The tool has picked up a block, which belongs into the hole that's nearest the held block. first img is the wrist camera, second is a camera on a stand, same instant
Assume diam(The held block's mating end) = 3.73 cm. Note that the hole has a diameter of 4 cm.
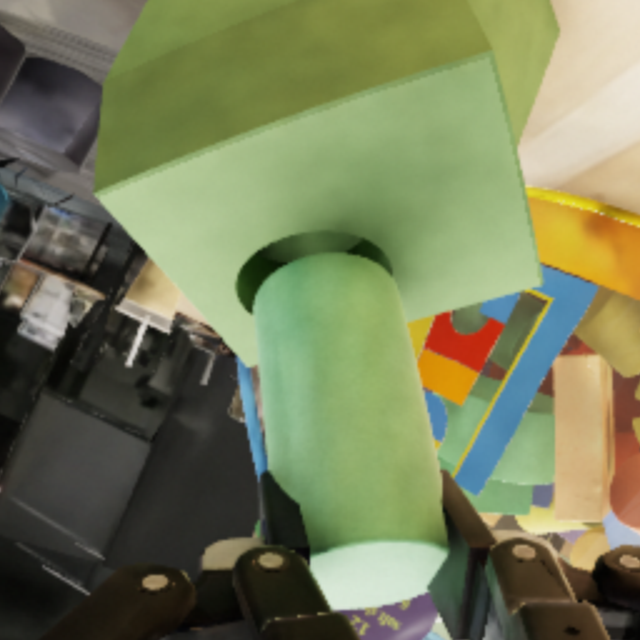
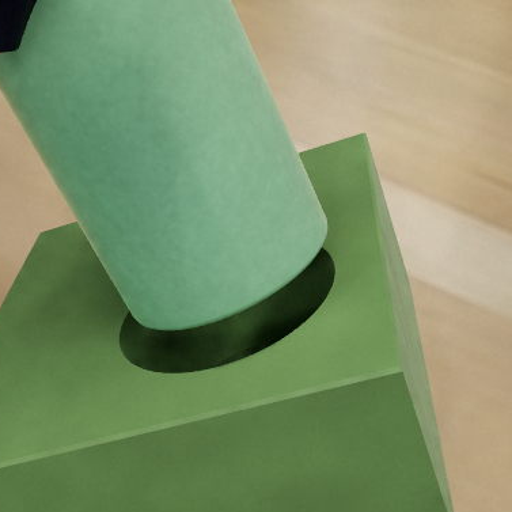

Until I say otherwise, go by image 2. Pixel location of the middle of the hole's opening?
(224, 299)
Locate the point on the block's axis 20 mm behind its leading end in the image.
(177, 167)
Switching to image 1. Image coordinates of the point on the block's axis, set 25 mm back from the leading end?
(338, 384)
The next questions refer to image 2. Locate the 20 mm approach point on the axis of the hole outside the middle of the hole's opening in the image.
(182, 200)
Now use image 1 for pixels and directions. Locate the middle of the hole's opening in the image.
(314, 284)
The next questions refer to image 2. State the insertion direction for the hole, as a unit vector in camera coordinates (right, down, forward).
[0.34, 0.79, 0.51]
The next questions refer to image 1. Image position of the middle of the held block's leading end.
(326, 303)
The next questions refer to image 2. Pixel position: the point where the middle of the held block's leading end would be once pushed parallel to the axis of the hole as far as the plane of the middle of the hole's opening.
(239, 291)
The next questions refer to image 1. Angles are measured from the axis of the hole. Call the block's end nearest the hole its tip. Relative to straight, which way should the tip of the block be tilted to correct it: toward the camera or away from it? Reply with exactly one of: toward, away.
toward
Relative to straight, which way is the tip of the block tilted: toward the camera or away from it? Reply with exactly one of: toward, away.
away
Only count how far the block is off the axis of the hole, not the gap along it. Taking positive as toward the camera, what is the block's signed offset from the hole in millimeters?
-2.1 mm
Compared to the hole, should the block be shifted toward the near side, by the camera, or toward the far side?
Toward the near side, 2.1 mm.
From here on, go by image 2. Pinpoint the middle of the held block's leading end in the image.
(229, 267)
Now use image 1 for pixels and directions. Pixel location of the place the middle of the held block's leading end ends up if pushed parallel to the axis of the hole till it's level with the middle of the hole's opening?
(323, 287)
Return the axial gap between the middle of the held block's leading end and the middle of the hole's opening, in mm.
5.0 mm
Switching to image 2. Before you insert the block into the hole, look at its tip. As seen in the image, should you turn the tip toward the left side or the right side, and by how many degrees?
The left side, 4.3 degrees
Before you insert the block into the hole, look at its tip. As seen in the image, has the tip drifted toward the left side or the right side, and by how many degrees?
The right side, 4.3 degrees
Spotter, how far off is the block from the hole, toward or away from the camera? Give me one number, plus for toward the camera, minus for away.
-0.8 mm
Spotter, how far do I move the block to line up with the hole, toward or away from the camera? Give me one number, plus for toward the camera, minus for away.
+0.8 mm
